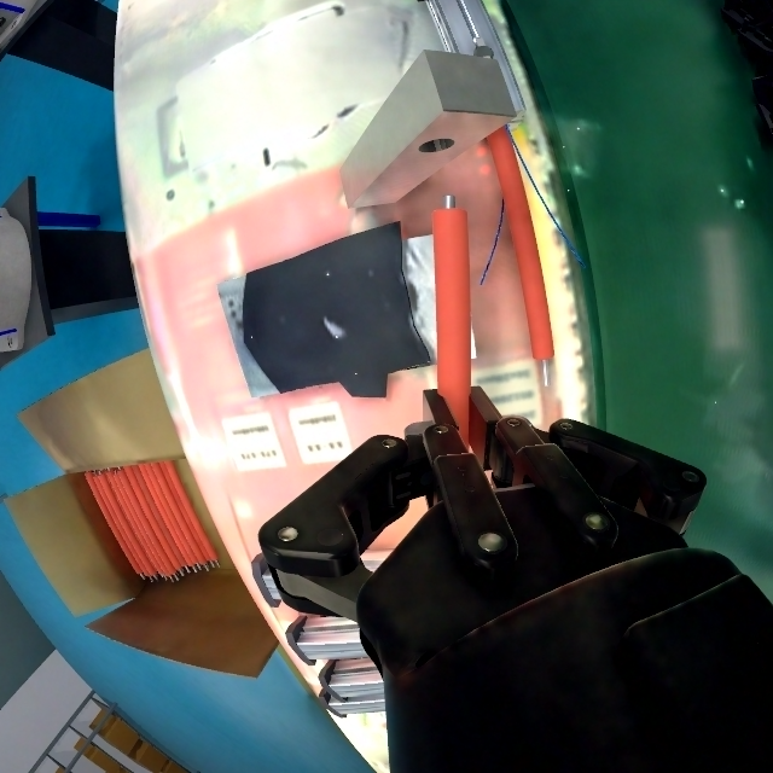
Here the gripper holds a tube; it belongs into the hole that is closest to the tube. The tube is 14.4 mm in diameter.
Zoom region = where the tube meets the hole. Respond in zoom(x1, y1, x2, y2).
zoom(360, 100, 620, 360)
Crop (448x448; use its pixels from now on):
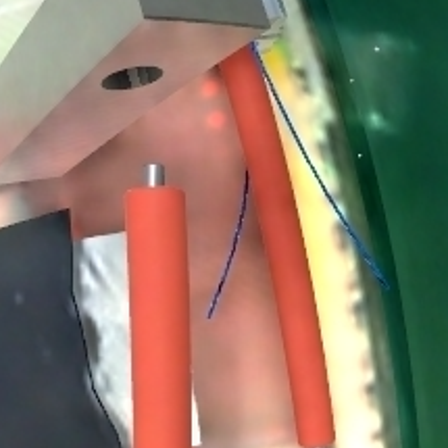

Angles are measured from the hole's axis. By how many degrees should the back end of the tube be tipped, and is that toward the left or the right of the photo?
10°, toward the right.

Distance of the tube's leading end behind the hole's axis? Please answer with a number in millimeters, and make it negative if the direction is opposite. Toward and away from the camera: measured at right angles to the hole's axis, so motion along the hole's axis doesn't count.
4

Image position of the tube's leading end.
(153, 164)

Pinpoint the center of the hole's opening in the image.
(132, 78)

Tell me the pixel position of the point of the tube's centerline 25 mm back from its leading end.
(158, 266)

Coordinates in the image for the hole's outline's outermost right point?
(163, 72)

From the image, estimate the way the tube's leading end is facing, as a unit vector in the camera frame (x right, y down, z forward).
[-0.05, -0.96, -0.28]

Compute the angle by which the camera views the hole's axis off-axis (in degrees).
70 degrees

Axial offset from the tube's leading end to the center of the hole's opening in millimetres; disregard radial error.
22 mm

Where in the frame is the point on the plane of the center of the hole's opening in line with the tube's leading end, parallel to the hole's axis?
(132, 83)

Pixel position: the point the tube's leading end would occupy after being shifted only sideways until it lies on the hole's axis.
(153, 161)
